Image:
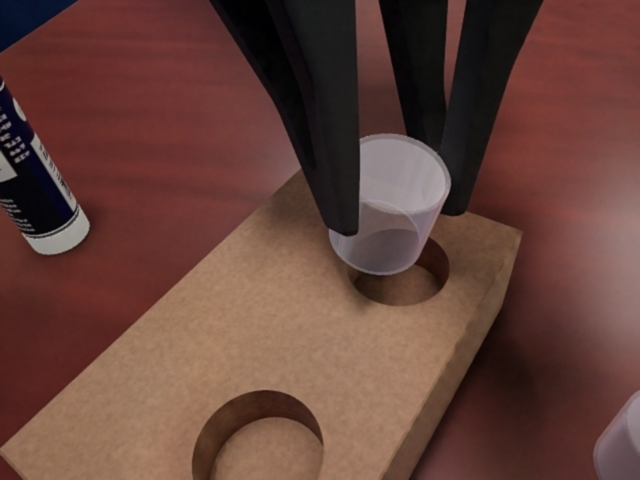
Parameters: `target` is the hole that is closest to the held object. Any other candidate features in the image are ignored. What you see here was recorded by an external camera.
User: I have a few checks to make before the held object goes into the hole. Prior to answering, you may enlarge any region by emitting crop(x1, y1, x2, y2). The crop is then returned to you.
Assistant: crop(250, 80, 530, 360)
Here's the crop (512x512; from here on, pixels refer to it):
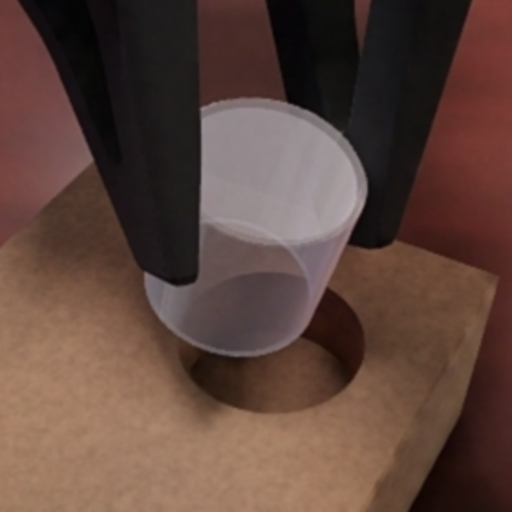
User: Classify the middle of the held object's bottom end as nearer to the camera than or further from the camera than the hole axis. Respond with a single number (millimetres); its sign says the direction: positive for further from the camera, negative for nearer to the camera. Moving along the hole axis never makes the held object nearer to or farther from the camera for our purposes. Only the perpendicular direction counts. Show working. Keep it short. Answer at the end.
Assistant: Bottom at (230, 283), hole at (269, 337)
Gap along the axis ≈ 12.0 mm
Pushed straight in, it lands at (231, 337)
Its miss has a component of 0.0 px further from the camera
Scale that way ≈ 4.93 px/mm
Offset = 0.0 / 4.93 = 0.0 mm
Final answer: 0.0
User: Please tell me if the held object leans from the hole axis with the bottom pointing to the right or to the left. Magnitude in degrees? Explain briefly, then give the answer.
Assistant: Bottom at (230, 283)
20 mm back along its center line: (259, 191)
If it were straight, that would be at (228, 175)
The difference has a component of 31.7 px to the right
At about 7.88 px/mm, that's 31.7 / 7.88 = 4.0 mm
Its tail end leans asin(4.0 / 20) = 12° that way, so its bottom points to the left
Final answer: 12° left
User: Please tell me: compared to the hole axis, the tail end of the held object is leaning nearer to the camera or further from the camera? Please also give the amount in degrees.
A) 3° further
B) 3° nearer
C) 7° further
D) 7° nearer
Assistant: D
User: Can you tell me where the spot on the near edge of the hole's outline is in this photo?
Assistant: (270, 413)
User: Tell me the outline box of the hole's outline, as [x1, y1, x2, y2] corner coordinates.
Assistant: [176, 272, 364, 413]
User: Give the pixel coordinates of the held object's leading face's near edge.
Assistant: (226, 356)
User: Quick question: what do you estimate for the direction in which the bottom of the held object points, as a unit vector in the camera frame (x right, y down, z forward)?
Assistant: [-0.09, 0.58, 0.81]
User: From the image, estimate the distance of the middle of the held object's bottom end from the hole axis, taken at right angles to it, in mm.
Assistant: 5.8
